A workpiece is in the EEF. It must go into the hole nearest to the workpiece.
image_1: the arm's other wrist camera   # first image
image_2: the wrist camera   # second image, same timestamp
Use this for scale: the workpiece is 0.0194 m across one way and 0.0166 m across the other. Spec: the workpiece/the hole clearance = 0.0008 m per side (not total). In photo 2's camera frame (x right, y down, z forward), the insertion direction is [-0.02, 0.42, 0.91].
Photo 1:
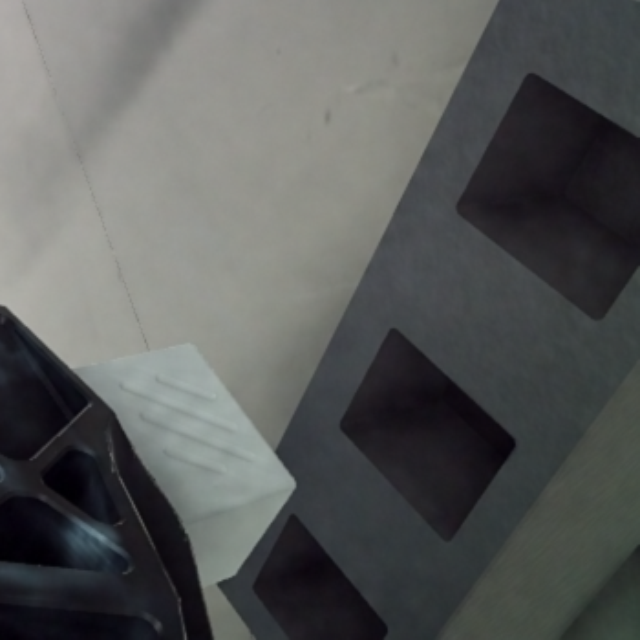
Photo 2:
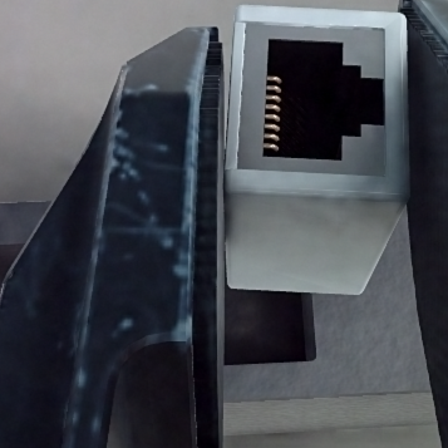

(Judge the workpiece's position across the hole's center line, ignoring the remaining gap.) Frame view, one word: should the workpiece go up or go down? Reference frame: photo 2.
down
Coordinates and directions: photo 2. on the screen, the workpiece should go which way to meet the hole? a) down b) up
a
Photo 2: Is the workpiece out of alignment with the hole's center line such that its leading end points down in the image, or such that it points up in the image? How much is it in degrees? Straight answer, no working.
0.6 deg up
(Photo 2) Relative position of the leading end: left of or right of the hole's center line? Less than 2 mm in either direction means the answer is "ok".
right
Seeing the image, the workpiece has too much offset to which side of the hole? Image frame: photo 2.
The right
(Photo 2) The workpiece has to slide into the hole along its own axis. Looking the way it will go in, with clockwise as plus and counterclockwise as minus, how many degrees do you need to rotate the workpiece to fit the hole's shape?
-5.7°
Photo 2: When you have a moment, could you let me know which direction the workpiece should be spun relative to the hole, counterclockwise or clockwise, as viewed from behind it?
Counterclockwise
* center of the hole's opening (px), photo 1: [419, 433]
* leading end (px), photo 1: [215, 458]
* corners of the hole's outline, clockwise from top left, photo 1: [392, 324], [518, 442], [447, 545], [337, 426]
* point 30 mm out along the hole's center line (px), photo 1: [235, 489]
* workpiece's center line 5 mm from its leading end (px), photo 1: [178, 468]
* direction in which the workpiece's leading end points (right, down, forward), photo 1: [0.85, -0.13, 0.51]
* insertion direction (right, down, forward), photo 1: [0.85, -0.13, 0.51]
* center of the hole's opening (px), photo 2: [254, 296]
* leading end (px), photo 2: [297, 217]
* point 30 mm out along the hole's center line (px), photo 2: [258, 238]
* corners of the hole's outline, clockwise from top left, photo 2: [195, 236], [306, 231], [317, 360], [199, 366]
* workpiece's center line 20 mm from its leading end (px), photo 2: [308, 157]
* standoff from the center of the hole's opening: 0.034 m
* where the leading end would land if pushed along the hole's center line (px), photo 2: [284, 287]
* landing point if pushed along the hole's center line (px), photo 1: [429, 398]
